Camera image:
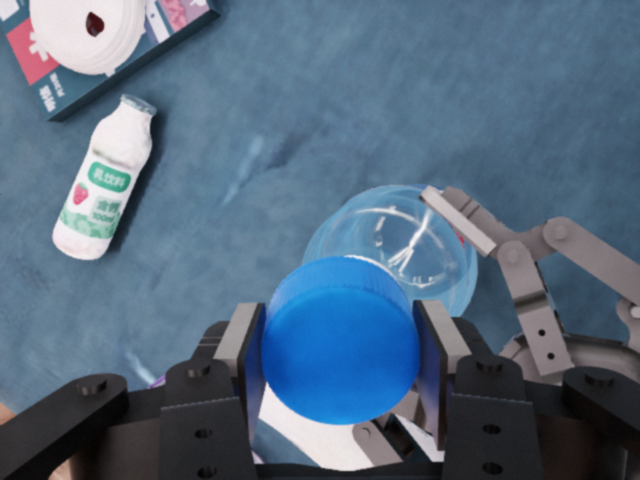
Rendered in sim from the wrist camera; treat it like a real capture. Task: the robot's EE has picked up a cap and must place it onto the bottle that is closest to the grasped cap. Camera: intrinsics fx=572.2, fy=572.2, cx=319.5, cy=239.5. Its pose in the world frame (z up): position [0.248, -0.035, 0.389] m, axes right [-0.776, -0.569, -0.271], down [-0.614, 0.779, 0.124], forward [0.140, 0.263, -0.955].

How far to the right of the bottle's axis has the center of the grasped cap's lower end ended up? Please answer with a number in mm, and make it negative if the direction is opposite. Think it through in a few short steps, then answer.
Leading end at (339, 322), bottle at (353, 308)
Gap along the axis ≈ 19.0 mm
Pushed straight on, it lands at (353, 306)
Its miss has a component of 0.2 px right
Scale that way ≈ 3.13 px/mm
Offset = 0.2 / 3.13 = 0.1 mm
Final answer: 0.1
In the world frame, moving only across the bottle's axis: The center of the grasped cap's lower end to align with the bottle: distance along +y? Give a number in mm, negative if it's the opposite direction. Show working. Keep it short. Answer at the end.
Move right ≈ -0.1 mm, along [-0.81, -0.59, 0.00]
Move toward the bottom of the picture ≈ 0.6 mm, along [-0.59, 0.81, 0.00]
y: -0.1 × -0.59 + 0.6 × 0.81 = 0.5 mm
Final answer: 0.5
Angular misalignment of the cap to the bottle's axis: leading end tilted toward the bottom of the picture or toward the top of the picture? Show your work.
Leading end at (339, 322)
20 mm back along its center line: (340, 360)
If it were straight, that would be at (319, 344)
The difference has a component of 16.0 px toward the bottom of the picture
At about 3.89 px/mm, that's 16.0 / 3.89 = 4.1 mm
Its back end leans asin(4.1 / 20) = 12° that way, so its leading end points toward the top of the picture
Final answer: up
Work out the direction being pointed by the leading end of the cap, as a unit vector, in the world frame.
[0.32, -0.02, -0.95]
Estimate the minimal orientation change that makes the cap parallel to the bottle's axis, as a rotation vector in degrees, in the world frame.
[1, 19, 0]
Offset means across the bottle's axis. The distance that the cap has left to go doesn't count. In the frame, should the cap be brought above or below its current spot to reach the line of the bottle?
Below
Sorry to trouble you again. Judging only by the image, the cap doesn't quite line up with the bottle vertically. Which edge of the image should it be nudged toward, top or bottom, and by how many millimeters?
Bottom, 0.6 mm
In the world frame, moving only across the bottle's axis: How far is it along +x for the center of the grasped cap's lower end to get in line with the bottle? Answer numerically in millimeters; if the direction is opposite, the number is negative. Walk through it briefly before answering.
Move right ≈ -0.1 mm, along [-0.81, -0.59, 0.00]
Move toward the bottom of the picture ≈ 0.6 mm, along [-0.59, 0.81, 0.00]
x: -0.1 × -0.81 + 0.6 × -0.59 = -0.3 mm
Final answer: -0.3
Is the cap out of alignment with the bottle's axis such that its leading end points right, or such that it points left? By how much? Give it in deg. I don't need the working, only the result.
left, 14°
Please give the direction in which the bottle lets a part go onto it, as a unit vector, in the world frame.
[0.00, 0.00, -1.00]
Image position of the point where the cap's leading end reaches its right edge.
(411, 319)
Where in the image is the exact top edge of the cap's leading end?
(339, 255)
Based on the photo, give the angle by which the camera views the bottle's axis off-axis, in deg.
19°
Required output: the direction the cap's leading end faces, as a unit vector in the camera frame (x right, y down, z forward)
[0.02, -0.33, 0.94]
